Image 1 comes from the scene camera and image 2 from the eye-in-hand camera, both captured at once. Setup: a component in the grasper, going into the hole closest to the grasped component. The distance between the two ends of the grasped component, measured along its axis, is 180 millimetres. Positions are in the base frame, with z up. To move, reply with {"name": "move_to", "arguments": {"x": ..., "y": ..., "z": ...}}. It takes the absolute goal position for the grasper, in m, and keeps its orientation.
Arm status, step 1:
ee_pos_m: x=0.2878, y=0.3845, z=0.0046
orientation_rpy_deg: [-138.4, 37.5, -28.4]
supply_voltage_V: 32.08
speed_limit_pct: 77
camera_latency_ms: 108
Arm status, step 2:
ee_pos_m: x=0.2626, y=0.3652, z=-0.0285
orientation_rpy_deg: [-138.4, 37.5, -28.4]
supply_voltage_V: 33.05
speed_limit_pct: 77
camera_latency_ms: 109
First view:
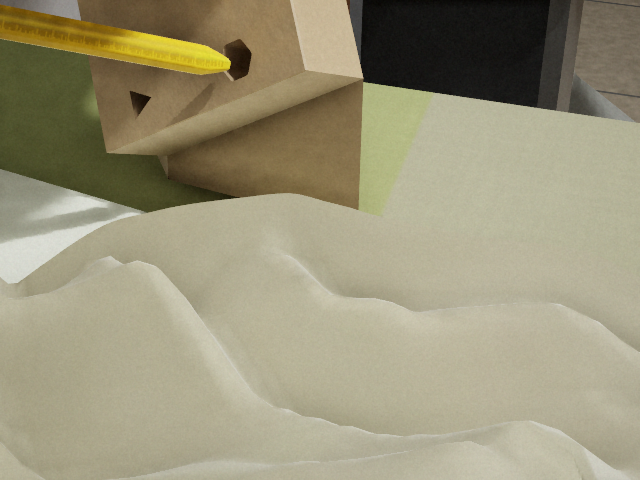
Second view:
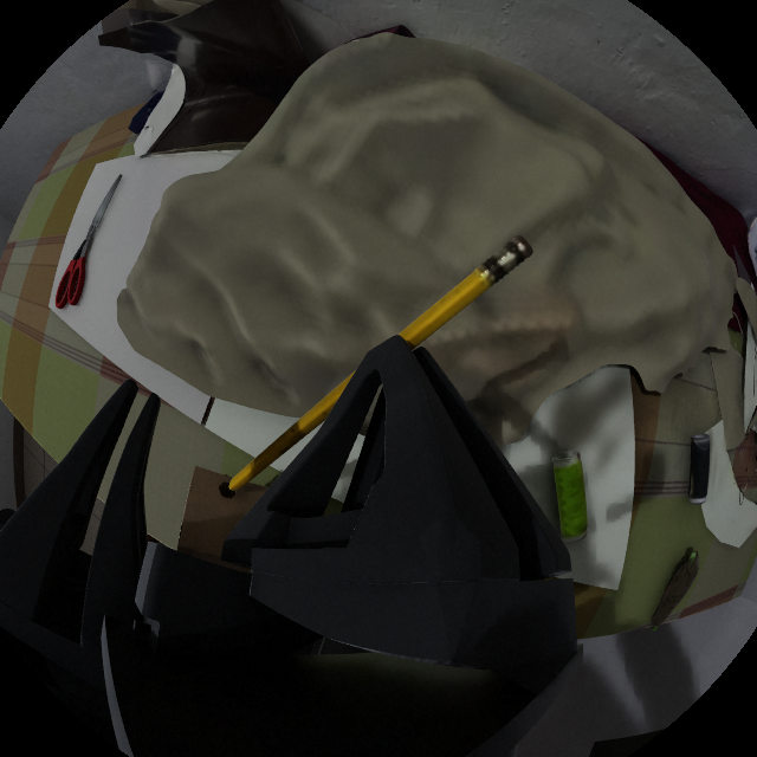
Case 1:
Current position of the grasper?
x=0.2626, y=0.3652, z=-0.0285

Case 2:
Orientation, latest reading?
[-138.4, 37.5, -28.4]

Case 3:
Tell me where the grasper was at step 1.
x=0.2878, y=0.3845, z=0.0046
